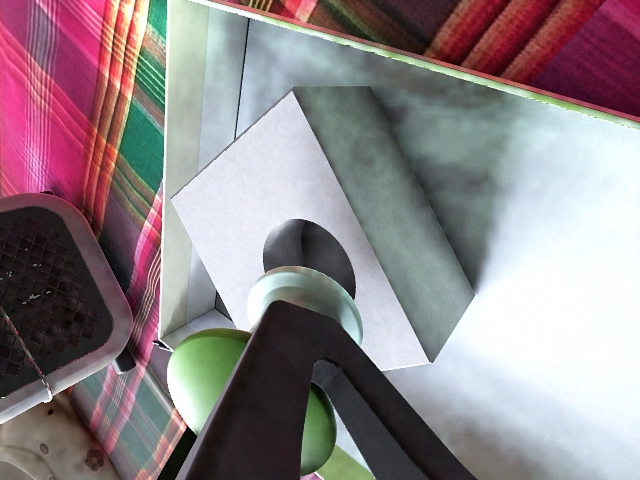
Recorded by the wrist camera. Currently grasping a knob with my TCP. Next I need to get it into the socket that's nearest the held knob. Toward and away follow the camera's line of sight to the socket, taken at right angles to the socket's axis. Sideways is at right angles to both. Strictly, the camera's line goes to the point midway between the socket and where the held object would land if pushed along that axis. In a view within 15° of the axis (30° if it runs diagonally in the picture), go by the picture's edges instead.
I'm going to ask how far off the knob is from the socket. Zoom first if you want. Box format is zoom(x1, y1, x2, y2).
zoom(220, 160, 490, 430)
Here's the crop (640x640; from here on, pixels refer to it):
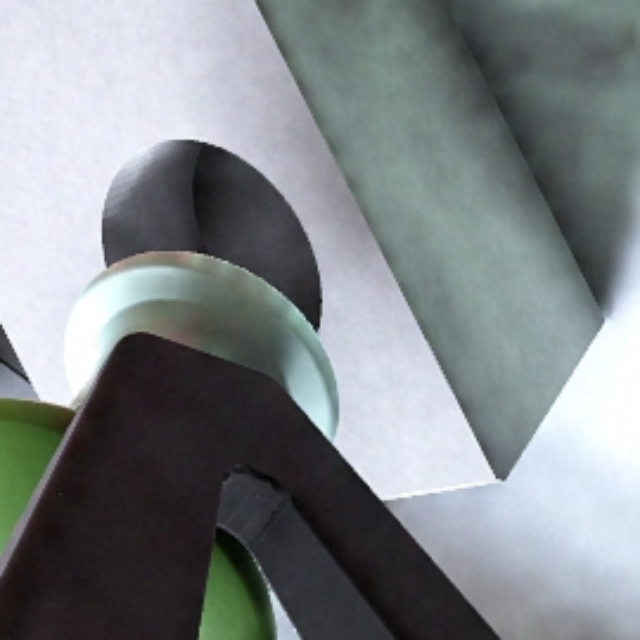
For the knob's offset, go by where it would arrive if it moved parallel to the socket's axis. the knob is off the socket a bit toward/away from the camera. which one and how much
toward, 4 mm
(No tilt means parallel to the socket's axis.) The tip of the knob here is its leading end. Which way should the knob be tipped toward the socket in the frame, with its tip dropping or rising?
dropping
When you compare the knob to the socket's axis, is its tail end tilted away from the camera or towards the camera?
towards
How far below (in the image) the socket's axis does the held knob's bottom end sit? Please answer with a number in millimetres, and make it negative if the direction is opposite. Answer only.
10
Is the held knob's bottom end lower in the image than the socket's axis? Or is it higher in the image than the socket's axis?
lower
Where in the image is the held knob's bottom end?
[200, 376]
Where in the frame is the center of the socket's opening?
[203, 270]
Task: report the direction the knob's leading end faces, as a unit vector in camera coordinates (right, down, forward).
[0.34, -0.40, 0.85]
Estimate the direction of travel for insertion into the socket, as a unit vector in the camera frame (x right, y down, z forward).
[0.56, -0.30, 0.77]
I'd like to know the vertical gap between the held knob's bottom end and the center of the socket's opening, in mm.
14
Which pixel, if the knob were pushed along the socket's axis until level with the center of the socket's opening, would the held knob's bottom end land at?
[270, 322]
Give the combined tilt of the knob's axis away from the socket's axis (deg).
15
